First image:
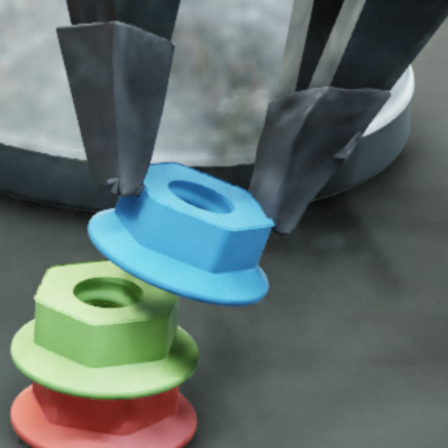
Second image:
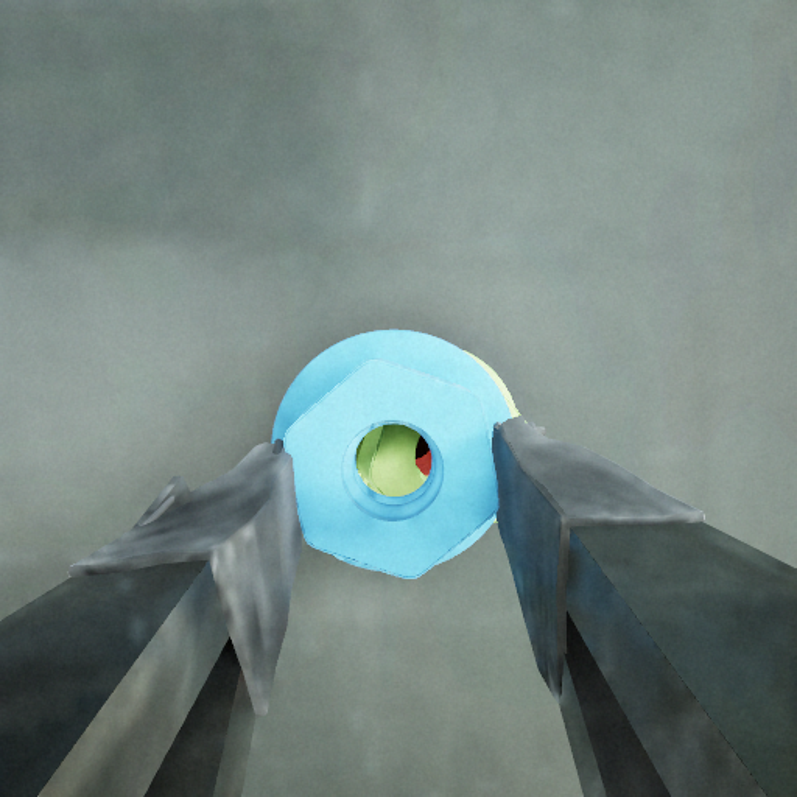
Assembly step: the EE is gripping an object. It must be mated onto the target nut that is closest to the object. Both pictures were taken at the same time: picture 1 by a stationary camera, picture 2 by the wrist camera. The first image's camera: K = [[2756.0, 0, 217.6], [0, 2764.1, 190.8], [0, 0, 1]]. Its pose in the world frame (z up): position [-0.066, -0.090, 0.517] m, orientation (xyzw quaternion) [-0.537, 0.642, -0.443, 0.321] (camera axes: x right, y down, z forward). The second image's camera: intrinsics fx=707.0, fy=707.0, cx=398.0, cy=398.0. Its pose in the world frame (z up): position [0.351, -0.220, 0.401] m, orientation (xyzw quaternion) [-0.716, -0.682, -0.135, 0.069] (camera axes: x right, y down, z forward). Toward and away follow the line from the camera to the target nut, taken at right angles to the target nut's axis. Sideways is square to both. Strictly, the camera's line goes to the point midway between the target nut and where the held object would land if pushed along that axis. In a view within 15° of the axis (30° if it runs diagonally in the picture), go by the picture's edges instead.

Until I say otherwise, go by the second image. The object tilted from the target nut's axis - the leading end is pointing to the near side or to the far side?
Far side

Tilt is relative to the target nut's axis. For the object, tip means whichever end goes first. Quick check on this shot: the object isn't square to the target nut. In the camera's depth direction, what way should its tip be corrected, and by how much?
Toward the camera, 15°

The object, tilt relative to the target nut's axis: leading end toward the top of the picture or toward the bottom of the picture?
Up

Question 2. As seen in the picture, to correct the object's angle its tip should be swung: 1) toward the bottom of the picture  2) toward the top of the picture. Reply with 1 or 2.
1

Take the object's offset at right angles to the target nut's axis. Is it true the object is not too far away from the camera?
Yes

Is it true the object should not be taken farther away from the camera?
No

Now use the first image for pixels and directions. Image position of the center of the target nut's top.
(108,290)

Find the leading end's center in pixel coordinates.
(176,261)

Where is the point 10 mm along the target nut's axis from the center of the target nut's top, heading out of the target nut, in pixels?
(110,240)

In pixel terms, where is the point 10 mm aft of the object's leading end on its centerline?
(195,211)

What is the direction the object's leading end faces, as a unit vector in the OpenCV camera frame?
[-0.35, 0.89, 0.31]

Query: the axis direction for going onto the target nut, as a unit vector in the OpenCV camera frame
[-0.06, 0.91, 0.40]

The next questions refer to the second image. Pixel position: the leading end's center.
(393,451)

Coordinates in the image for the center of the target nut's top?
(454,455)

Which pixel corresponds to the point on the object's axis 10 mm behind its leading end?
(392,466)

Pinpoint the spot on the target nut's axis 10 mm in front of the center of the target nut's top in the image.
(480,467)

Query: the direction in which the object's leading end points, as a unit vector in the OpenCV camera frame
[0.01, -0.11, 0.99]

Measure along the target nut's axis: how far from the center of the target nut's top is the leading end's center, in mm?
6.6 mm

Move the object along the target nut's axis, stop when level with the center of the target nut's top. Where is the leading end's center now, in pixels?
(381,444)

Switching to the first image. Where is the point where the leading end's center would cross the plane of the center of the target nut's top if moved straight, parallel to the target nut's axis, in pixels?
(174,294)

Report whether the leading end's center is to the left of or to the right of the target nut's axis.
Right

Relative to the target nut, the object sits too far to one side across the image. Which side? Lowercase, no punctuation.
right
